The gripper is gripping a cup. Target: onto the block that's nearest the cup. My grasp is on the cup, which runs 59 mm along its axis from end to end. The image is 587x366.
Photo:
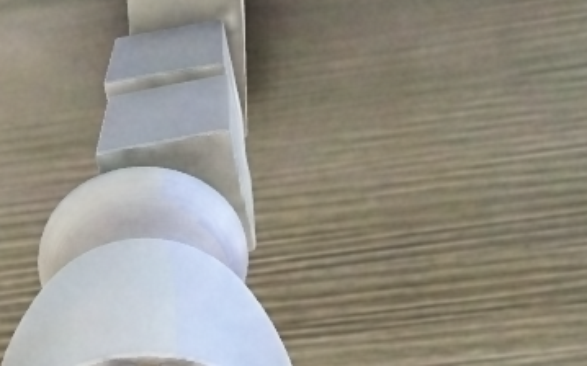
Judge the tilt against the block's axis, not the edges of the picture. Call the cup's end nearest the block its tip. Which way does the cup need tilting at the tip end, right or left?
Right
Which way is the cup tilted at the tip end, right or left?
Left
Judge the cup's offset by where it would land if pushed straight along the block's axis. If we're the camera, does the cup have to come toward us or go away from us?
toward us
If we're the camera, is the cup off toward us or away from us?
away from us
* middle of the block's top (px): (176, 205)
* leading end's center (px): (143, 257)
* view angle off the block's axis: 31°
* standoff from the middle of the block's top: 16 mm
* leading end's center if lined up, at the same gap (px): (174, 248)
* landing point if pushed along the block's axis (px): (147, 214)
